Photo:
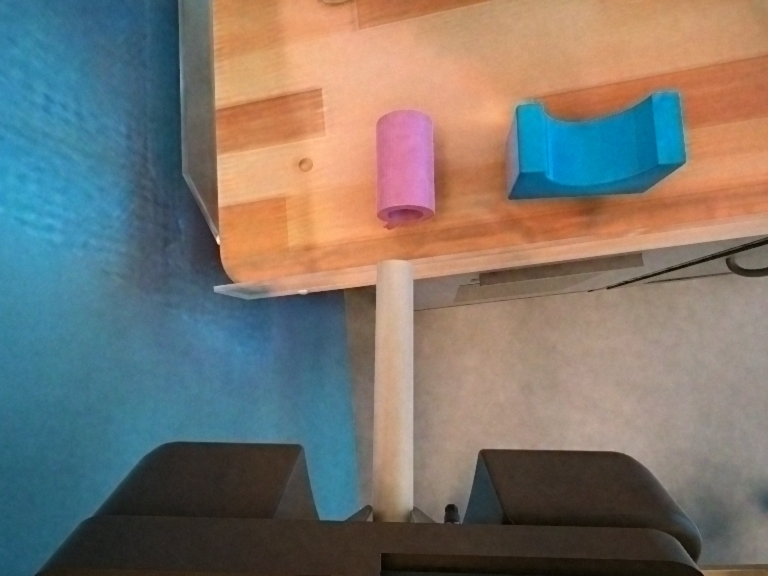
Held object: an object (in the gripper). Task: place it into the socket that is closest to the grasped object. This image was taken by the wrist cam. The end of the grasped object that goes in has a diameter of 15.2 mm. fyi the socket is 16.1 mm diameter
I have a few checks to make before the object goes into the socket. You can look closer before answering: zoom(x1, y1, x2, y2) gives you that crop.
zoom(190, 110, 520, 440)
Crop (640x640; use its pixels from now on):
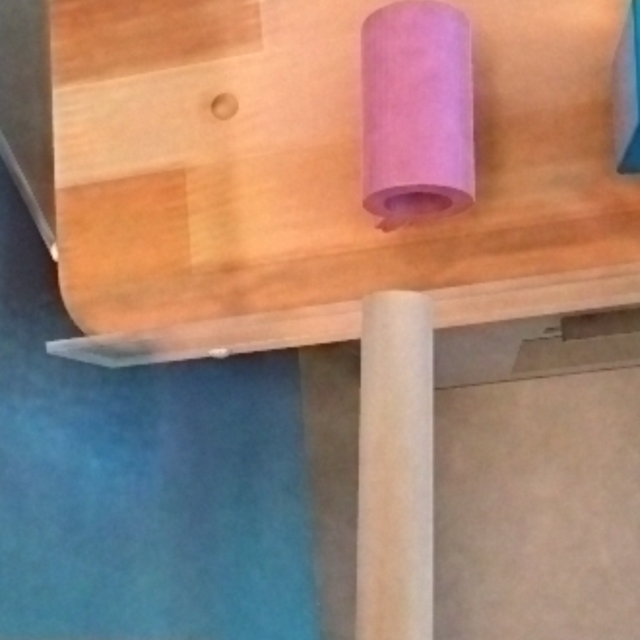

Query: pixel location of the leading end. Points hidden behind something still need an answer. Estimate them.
(397, 298)

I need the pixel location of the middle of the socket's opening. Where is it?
(417, 203)

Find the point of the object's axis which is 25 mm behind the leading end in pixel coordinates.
(395, 416)

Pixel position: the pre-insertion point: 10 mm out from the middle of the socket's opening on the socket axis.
(418, 245)

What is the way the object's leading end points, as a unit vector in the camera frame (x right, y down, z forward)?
[0.02, -0.98, 0.18]

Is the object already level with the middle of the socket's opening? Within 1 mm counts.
No

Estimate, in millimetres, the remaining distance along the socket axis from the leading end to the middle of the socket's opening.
24.4 mm

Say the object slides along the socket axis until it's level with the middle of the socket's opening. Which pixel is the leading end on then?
(396, 187)

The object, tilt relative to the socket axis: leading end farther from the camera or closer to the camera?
Farther

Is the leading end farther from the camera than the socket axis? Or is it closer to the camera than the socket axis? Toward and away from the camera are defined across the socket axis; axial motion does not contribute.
Closer

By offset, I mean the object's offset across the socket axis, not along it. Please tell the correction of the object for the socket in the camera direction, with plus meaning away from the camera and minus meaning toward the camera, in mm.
+11.2 mm

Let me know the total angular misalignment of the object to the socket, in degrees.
3
